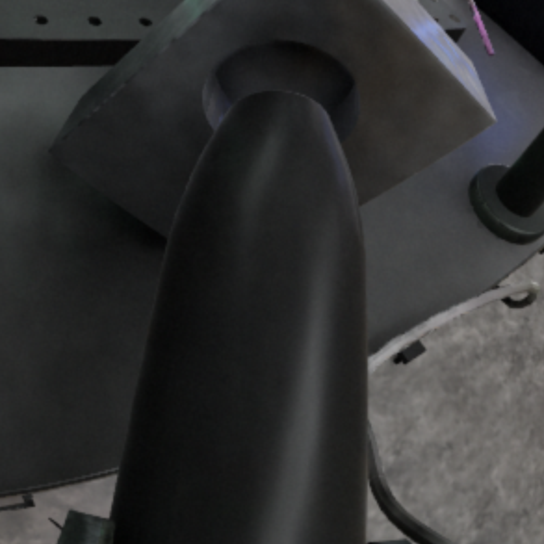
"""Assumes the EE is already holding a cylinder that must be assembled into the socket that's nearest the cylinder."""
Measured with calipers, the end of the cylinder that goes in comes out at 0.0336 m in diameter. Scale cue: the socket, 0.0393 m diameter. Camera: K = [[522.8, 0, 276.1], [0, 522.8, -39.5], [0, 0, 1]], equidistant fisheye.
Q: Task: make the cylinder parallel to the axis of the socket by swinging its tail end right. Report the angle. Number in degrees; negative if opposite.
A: -1
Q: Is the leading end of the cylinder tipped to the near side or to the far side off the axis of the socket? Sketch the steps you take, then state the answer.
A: Leading end at (278, 121)
50 mm back along its center line: (258, 321)
If it were straight, that would be at (255, 302)
The difference has a component of 21.6 px to the far side
At about 2.53 px/mm, that's 21.6 / 2.53 = 8.5 mm
Its tail end leans asin(8.5 / 50) = 10° that way, so its leading end points to the near side
So: Near side
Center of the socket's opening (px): (280, 107)
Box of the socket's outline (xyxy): [203, 39, 360, 163]
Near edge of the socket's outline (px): (288, 40)
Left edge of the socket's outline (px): (202, 96)
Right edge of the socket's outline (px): (359, 115)
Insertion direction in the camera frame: [0.08, -0.38, 0.92]
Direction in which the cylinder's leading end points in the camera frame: [0.08, -0.54, 0.84]
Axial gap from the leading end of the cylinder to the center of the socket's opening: 5.1 mm
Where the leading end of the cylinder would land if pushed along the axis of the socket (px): (280, 108)
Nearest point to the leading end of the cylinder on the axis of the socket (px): (279, 120)
